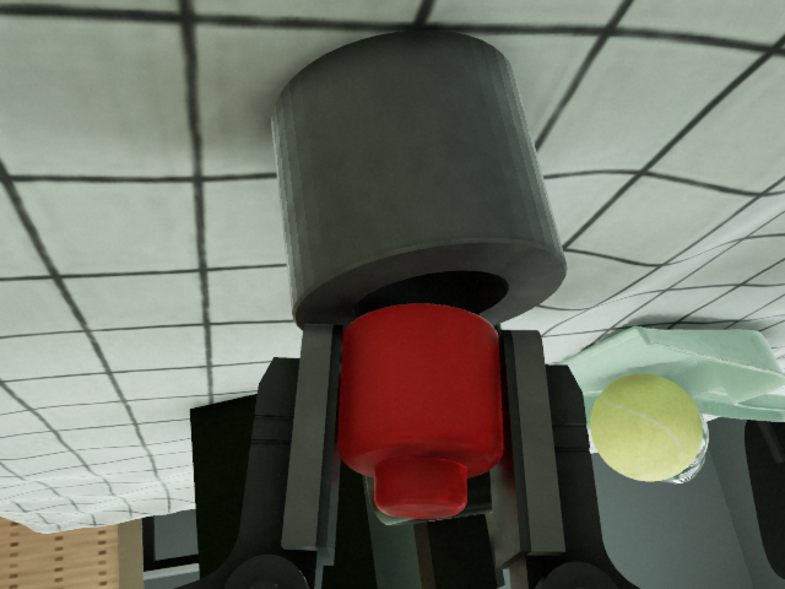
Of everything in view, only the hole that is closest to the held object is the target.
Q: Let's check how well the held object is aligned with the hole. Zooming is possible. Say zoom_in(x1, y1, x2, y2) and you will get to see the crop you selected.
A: zoom_in(280, 190, 620, 530)
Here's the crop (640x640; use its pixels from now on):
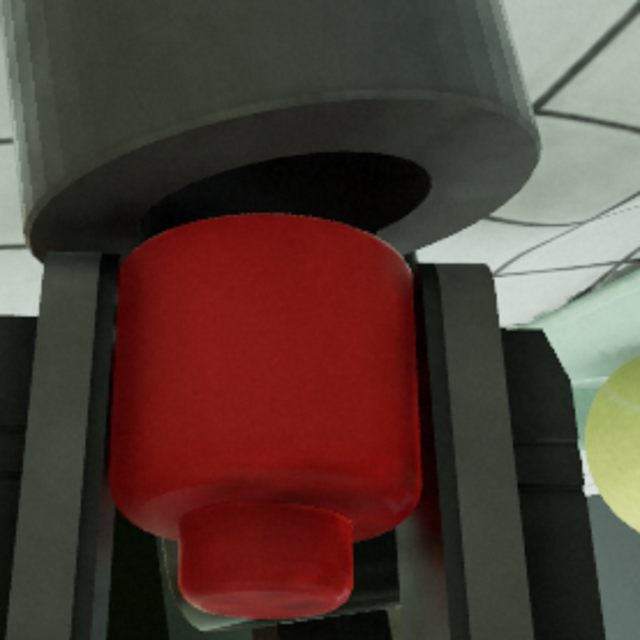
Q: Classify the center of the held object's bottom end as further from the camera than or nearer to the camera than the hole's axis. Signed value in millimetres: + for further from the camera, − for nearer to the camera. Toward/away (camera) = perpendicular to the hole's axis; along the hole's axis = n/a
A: -0.9
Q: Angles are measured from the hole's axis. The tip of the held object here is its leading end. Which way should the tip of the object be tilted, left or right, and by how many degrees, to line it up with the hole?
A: Left, 9 degrees
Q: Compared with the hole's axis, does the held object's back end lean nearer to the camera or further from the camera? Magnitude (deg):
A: 10° nearer
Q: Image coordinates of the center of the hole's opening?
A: (284, 213)
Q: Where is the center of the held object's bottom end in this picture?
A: (264, 279)
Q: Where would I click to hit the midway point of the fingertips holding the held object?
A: (261, 358)
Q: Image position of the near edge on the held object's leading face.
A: (253, 208)
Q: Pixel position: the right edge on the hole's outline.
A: (431, 186)
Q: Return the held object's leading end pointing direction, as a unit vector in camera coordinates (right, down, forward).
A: [0.02, -0.87, 0.50]
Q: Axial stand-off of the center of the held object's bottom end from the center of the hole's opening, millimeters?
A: 6.7 mm
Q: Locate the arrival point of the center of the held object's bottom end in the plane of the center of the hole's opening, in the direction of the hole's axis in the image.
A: (252, 215)
